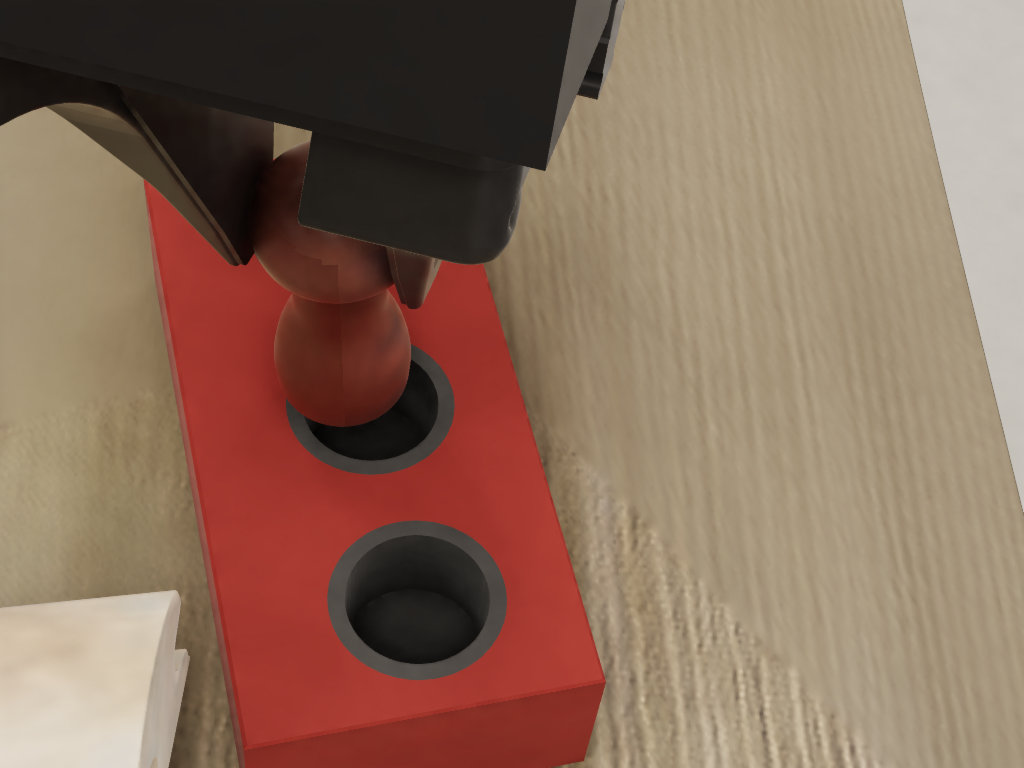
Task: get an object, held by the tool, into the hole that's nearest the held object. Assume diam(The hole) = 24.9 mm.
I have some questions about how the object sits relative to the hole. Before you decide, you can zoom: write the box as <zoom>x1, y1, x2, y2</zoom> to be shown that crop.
<zoom>180, 130, 550, 500</zoom>
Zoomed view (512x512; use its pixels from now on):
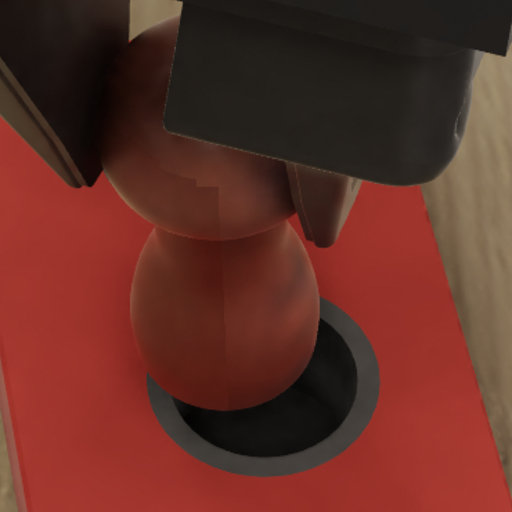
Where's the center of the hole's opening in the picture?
(263, 377)
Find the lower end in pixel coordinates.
(226, 333)
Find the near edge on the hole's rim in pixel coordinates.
(261, 457)
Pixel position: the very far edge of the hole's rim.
(265, 301)
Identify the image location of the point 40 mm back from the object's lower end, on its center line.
(217, 165)
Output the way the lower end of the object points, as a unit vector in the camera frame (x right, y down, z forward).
[-0.05, 0.48, 0.87]
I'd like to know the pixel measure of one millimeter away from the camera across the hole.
6.3
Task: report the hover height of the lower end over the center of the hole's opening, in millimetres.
8 mm
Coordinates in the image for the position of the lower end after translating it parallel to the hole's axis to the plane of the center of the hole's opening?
(225, 368)
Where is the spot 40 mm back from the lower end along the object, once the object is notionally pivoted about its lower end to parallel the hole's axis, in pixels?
(230, 138)
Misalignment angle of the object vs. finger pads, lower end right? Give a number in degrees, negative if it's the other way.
0
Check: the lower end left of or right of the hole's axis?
Left
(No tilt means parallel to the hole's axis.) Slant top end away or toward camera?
away
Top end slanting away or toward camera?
toward
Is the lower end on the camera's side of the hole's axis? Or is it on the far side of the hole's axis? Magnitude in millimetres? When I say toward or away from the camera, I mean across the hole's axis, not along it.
Far side, 1 mm
